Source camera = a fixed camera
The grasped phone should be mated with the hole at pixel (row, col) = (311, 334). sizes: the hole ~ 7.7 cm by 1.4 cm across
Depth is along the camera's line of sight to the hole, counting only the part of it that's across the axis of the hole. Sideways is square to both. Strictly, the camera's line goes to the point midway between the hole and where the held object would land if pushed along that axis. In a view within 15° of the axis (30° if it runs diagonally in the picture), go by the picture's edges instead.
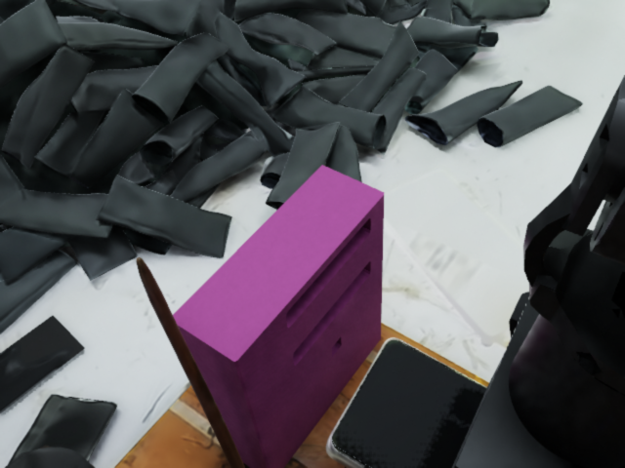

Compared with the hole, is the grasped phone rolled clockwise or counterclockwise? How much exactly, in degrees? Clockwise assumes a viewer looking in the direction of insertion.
clockwise, 1.1°
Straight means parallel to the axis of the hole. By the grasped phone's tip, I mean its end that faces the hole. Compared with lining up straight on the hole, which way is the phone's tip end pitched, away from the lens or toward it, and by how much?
Toward the lens, 11.6°
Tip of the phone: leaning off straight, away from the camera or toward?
Toward
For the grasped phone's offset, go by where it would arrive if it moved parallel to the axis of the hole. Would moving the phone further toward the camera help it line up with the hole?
No
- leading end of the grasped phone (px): [356, 390]
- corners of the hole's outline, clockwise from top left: [370, 260], [370, 274], [294, 367], [292, 354]
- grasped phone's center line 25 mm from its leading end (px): [397, 413]
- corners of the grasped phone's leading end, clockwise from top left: [386, 335], [382, 345], [323, 449], [325, 441]
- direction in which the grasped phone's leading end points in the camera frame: [-0.86, -0.45, 0.24]
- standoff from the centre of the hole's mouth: 34.6 mm
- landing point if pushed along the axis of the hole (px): [304, 358]
